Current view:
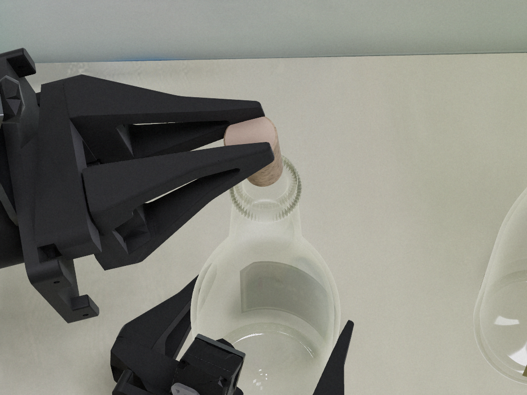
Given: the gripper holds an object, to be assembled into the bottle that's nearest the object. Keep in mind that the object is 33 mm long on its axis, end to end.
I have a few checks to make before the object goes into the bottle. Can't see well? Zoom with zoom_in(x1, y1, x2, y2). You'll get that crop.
zoom_in(200, 110, 310, 220)
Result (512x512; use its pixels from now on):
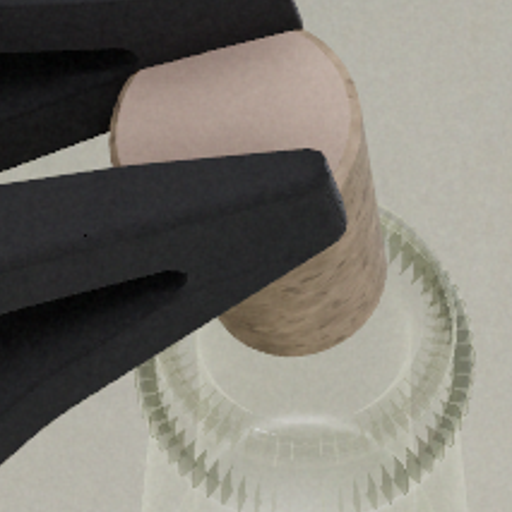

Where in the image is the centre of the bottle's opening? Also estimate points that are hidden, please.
(304, 313)

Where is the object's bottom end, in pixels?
(298, 277)

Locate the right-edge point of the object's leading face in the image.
(389, 271)

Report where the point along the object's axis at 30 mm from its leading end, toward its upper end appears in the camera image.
(240, 142)

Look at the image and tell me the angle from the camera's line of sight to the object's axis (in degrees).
26 deg

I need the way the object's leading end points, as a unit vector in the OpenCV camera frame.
[0.18, 0.39, 0.91]

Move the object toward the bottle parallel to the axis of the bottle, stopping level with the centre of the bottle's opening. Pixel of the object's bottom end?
(298, 298)

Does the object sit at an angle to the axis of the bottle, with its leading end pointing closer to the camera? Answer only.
No

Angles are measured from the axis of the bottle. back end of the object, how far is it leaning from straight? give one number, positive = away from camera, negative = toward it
-2°

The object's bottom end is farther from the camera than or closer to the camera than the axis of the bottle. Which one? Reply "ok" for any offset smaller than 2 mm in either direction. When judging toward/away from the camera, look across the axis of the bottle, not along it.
ok

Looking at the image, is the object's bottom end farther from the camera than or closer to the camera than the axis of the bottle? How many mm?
Farther, 1.5 mm

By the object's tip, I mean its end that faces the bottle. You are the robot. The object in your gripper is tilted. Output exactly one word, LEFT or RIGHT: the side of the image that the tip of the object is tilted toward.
RIGHT

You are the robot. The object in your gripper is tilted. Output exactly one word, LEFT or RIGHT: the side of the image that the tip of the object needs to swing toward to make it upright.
LEFT

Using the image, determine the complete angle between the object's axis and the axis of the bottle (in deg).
10 deg
